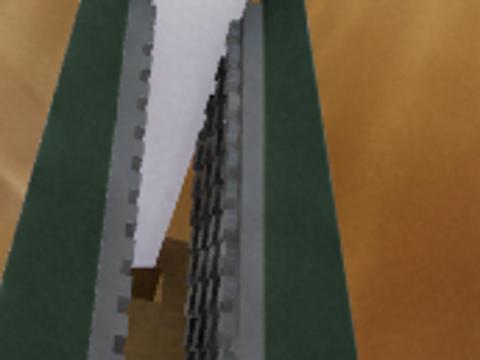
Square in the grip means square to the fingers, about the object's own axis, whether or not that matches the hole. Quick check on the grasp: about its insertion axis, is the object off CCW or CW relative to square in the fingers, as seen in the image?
CCW
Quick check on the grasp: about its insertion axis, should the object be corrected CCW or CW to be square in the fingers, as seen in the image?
CW
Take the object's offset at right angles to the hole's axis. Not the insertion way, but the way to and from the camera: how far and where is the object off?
3 mm too far from the camera
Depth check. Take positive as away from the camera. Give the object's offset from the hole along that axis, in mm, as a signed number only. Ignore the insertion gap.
+3
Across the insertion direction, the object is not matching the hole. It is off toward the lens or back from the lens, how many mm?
Back from the lens, 3 mm.
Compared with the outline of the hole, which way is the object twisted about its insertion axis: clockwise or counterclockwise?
It's twisted counterclockwise.
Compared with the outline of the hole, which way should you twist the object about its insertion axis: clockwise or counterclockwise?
Twist it clockwise.
